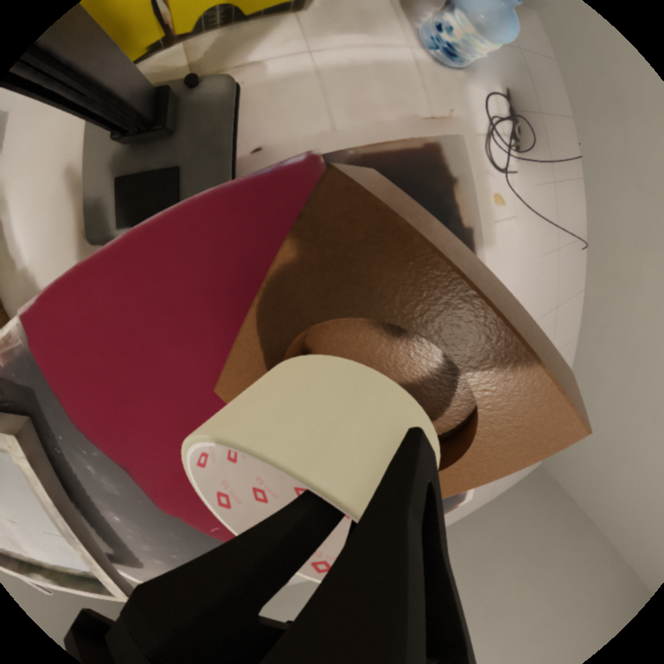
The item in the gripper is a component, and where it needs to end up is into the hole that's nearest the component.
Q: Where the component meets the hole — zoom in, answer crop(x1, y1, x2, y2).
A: crop(140, 190, 540, 590)
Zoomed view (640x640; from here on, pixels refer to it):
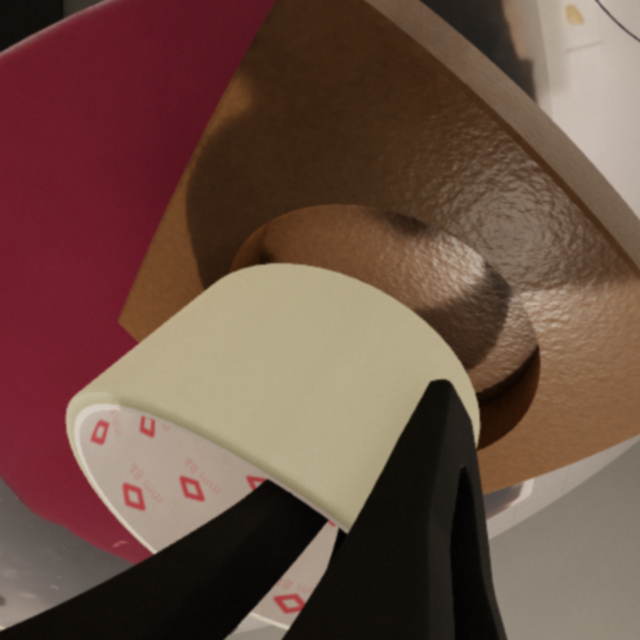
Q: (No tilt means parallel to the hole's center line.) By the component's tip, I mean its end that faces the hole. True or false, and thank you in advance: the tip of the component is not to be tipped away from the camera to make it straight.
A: True
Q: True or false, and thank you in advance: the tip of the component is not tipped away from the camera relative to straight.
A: False
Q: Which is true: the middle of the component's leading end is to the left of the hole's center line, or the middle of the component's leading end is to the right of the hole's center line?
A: left
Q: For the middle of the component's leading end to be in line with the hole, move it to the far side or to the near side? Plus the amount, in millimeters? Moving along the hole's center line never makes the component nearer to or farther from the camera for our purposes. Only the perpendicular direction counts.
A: near side, 11.6 mm
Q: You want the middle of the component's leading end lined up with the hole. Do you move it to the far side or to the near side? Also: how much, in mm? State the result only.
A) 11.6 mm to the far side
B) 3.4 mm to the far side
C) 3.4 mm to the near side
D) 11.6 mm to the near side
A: D
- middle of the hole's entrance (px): [368, 359]
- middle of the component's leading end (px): [318, 406]
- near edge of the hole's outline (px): [439, 229]
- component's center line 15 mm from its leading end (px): [293, 445]
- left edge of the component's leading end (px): [189, 326]
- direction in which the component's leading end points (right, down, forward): [0.42, -0.36, 0.83]
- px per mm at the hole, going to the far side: 2.5
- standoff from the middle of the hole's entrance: 13.1 mm
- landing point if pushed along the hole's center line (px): [337, 373]
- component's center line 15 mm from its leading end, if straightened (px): [292, 448]
